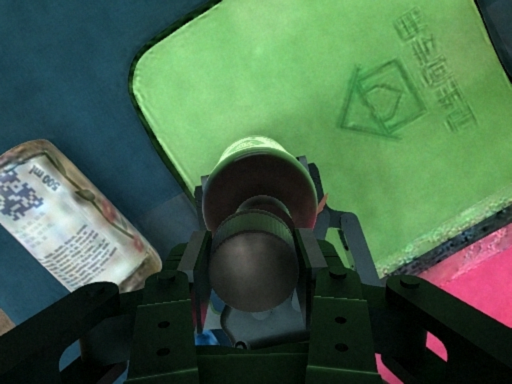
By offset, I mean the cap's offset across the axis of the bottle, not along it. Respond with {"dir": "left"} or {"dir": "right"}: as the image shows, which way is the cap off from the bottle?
{"dir": "left"}

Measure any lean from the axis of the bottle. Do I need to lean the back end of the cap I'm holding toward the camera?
Yes.

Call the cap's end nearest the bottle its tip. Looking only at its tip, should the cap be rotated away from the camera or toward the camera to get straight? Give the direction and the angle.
Away from the camera, 6°

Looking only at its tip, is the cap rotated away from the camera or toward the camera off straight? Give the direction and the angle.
Toward the camera, 6°
